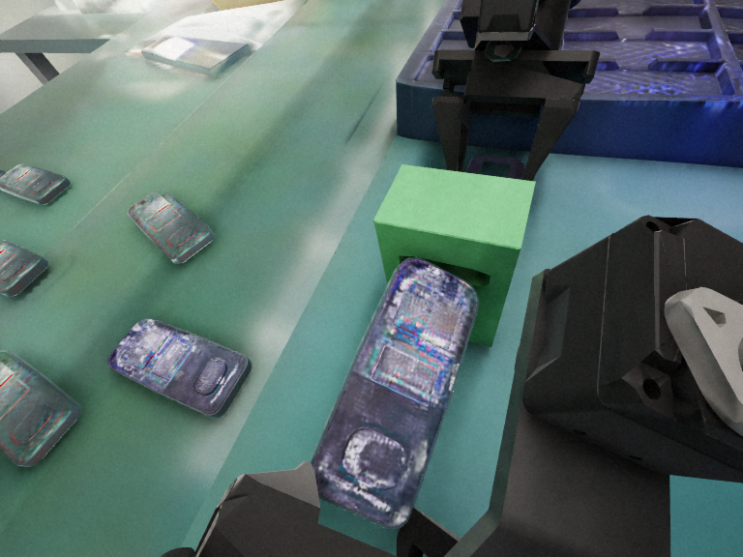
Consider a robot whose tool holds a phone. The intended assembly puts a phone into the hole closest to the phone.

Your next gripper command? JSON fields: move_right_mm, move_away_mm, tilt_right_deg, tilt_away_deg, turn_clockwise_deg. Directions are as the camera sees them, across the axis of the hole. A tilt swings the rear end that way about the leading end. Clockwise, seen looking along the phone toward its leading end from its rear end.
{"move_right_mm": 0.0, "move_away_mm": 0.5, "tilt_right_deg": 2, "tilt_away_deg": -7, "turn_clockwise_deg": -26}
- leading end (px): [442, 272]
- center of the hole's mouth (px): [442, 270]
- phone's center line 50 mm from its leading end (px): [408, 360]
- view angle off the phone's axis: 63 deg
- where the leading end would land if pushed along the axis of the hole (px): [442, 270]
